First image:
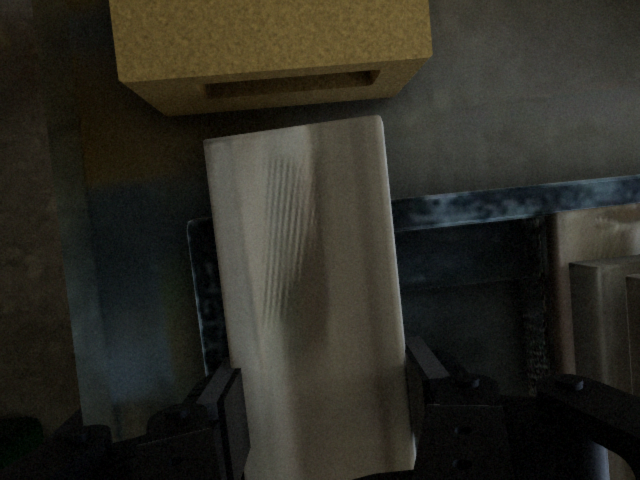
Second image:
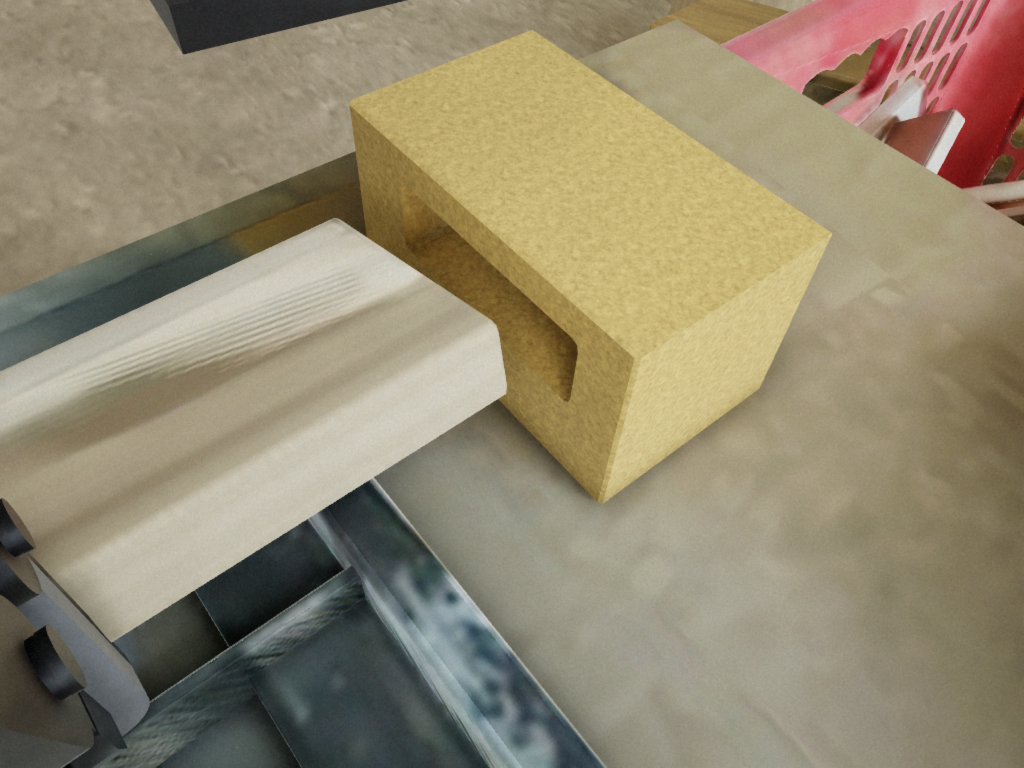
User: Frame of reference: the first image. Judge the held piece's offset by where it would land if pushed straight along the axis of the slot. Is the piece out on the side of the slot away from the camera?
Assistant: No
